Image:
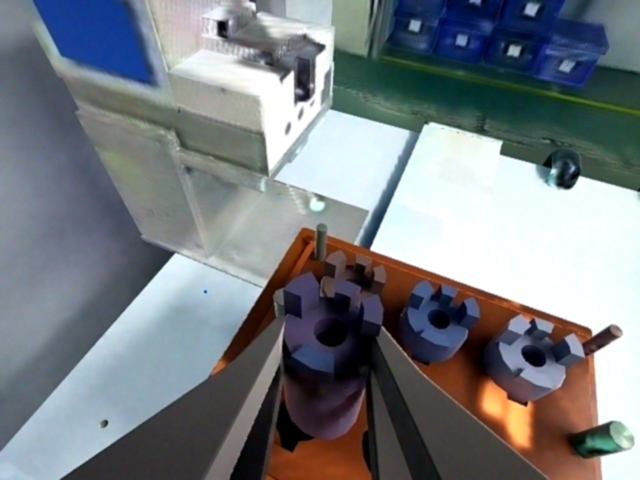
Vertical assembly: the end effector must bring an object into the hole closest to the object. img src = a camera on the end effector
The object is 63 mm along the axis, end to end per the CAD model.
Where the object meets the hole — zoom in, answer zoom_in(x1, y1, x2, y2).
zoom_in(200, 250, 430, 480)
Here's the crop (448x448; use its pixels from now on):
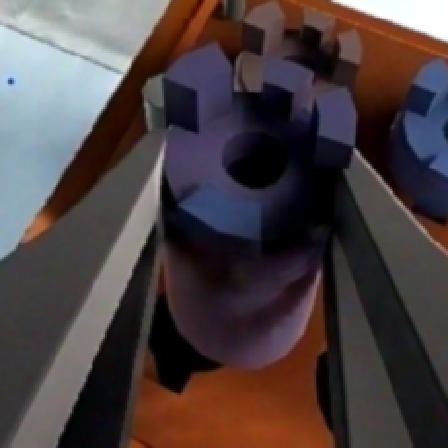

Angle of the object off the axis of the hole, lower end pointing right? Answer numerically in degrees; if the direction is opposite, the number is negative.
+0.7

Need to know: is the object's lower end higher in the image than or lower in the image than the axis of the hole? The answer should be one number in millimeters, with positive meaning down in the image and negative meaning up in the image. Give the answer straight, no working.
+0.4

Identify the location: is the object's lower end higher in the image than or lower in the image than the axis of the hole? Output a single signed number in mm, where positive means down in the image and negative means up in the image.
+0.4

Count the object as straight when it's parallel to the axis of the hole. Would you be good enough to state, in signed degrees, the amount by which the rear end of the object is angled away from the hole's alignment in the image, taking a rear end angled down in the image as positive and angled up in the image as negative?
-7.2°

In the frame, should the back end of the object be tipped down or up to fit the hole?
down

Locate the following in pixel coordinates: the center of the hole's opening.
(197, 305)

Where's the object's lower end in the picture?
(239, 294)

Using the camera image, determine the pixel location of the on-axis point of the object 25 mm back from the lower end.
(243, 237)

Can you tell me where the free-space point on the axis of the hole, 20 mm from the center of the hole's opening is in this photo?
(196, 278)

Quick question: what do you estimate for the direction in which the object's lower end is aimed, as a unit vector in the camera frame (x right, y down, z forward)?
[-0.02, 0.72, 0.69]

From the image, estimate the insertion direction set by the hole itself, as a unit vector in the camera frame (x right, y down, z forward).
[-0.04, 0.63, 0.78]

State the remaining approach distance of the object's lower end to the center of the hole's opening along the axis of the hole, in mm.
Hard to tell from nearly end-on: probably 3 to 21 mm. A look from the side would settle it.

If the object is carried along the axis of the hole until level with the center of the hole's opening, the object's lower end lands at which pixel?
(237, 308)
